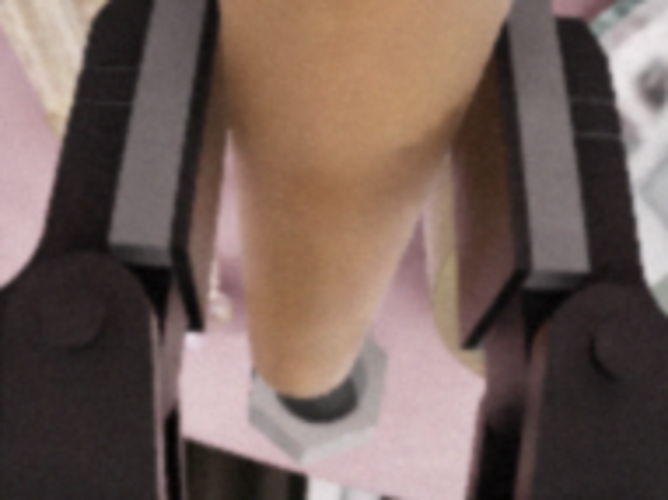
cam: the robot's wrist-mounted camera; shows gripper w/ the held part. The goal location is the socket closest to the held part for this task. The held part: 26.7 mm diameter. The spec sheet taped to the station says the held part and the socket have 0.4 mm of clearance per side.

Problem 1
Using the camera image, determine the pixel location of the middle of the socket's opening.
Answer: (319,377)
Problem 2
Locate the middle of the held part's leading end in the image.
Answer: (302,347)
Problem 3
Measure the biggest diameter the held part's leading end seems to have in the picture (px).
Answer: 105
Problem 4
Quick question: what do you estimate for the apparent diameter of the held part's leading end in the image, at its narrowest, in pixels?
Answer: 101
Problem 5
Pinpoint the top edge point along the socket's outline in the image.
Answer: (319,332)
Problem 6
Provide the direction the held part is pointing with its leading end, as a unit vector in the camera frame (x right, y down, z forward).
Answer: [-0.04, 0.39, 0.92]
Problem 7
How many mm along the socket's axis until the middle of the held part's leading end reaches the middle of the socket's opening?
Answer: Unclear from nearly end-on: roughly 15 to 40 mm. A look from the side would settle it.
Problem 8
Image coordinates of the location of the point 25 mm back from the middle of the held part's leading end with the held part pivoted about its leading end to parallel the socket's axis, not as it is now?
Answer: (308,316)
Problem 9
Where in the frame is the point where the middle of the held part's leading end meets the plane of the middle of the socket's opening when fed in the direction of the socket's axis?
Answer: (296,377)
